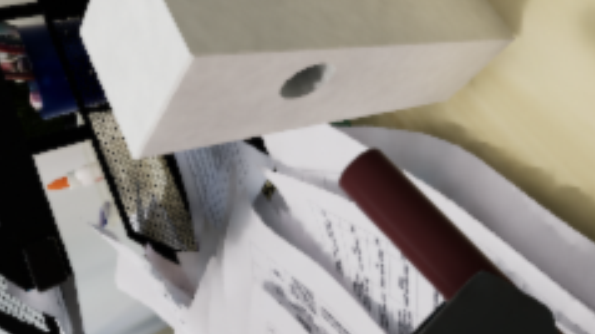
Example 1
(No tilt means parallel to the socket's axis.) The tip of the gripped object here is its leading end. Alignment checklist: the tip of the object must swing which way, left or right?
right

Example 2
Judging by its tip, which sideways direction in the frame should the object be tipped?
Right

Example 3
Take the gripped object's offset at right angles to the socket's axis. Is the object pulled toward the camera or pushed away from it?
pulled

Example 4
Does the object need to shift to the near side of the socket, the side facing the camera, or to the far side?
far
